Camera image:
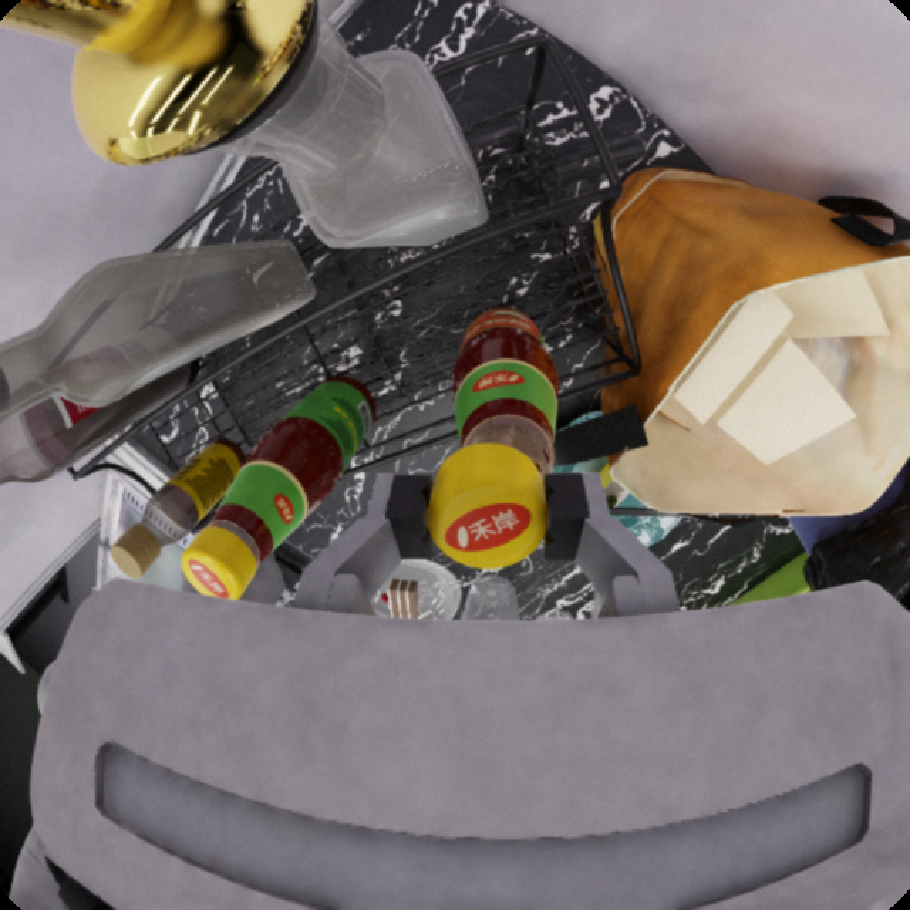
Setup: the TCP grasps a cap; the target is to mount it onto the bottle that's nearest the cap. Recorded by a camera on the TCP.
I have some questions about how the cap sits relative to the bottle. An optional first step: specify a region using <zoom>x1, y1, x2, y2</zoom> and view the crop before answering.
<zoom>400, 370, 600, 570</zoom>
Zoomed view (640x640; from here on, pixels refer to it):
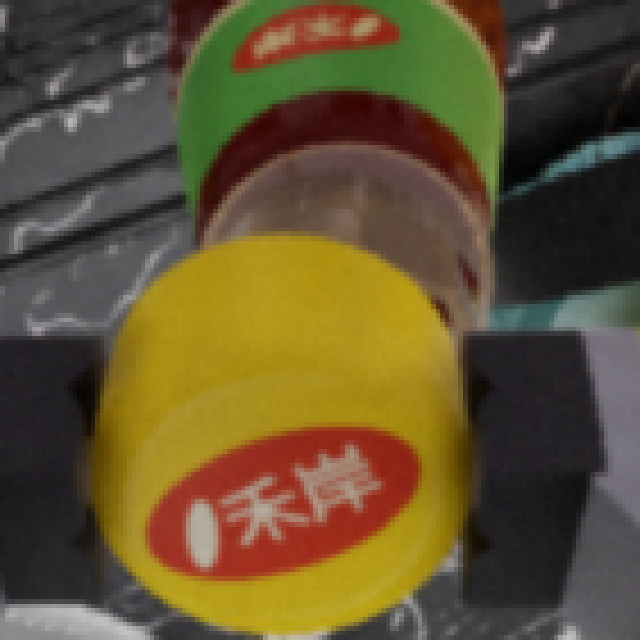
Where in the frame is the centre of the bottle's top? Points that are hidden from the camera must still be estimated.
(347, 377)
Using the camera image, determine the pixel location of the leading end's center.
(284, 388)
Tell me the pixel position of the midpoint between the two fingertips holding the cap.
(283, 371)
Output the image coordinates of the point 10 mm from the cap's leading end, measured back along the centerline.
(281, 454)
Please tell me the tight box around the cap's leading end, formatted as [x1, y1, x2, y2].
[110, 231, 458, 525]
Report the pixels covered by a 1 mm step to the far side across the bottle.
9.4
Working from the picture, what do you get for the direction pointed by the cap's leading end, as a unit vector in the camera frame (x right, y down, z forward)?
[0.08, -0.47, 0.88]
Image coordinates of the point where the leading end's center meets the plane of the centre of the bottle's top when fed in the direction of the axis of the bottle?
(285, 372)
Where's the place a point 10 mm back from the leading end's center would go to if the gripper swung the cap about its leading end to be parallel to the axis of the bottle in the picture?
(280, 453)
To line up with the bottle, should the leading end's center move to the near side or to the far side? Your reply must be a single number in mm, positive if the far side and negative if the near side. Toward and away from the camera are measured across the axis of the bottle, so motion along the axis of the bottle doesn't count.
0.5
